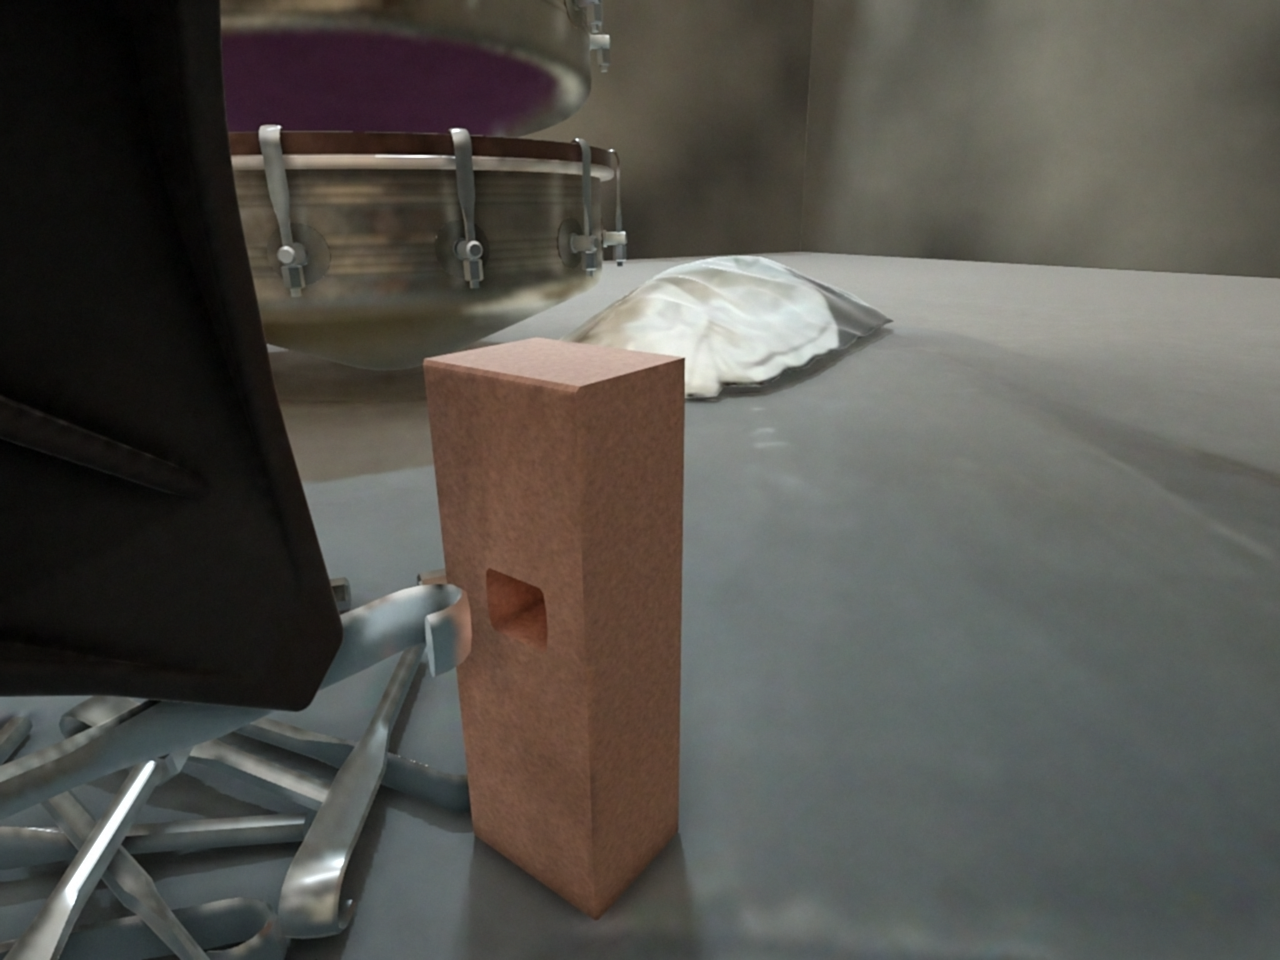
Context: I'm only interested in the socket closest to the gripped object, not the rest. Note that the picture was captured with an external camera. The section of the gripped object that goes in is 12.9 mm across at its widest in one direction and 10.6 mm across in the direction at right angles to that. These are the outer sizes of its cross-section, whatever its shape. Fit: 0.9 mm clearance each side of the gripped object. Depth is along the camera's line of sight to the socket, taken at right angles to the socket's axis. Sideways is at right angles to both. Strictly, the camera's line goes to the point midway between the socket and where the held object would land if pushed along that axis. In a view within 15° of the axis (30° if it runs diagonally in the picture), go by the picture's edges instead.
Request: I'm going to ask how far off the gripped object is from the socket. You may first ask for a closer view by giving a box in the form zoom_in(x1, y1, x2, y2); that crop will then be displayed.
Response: zoom_in(150, 370, 630, 850)
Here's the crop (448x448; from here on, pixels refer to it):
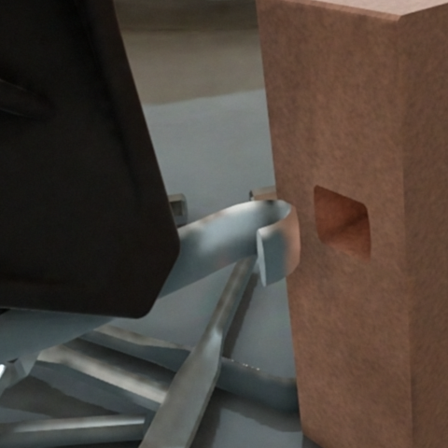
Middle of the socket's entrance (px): (341, 223)
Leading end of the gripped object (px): (293, 227)
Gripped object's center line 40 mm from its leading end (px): (48, 335)
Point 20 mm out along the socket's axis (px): (252, 273)
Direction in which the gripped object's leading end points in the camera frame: [0.66, -0.23, 0.72]
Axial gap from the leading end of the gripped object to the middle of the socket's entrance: 9.3 mm
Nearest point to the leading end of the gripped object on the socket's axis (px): (302, 245)
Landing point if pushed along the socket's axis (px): (332, 206)

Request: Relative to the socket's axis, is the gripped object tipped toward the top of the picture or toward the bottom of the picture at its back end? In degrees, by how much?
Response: Up, 4°

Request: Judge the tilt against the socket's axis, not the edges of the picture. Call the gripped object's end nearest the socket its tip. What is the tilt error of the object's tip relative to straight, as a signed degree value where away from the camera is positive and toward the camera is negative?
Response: -2°

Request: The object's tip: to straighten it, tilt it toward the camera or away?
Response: Away, by 2°.
